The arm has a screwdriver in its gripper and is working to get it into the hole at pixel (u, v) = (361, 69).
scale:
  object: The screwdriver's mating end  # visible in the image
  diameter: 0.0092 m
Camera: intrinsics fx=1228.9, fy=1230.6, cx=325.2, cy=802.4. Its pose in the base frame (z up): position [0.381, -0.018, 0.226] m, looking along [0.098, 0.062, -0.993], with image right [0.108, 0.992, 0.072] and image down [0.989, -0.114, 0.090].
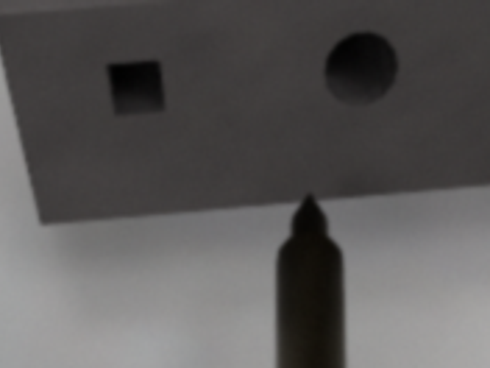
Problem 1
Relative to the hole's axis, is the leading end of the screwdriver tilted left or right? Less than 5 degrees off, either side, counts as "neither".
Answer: right

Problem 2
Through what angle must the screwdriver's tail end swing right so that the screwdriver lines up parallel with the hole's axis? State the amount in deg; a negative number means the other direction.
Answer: +6

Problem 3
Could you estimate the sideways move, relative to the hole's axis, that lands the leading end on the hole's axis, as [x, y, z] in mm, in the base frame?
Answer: [-3.7, 9.5, 5.7]

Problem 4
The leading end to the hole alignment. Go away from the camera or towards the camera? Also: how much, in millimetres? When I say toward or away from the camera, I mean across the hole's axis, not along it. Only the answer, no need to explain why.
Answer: towards, 4.7 mm

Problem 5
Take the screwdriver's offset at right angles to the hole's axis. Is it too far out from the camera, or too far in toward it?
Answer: Too far out from the camera, 4.7 mm.

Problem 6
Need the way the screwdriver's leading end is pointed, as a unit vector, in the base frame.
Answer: [-0.82, 0.12, -0.57]

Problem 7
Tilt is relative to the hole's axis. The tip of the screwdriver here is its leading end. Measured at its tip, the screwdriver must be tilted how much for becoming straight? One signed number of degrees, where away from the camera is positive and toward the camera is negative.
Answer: -3°

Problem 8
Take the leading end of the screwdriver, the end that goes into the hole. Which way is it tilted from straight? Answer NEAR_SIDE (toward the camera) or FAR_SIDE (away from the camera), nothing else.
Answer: FAR_SIDE
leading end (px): [309, 192]
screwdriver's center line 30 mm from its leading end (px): [310, 338]
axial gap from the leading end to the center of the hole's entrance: 16.1 mm
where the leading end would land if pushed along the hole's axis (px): [295, 120]
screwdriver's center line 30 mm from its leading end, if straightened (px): [337, 343]
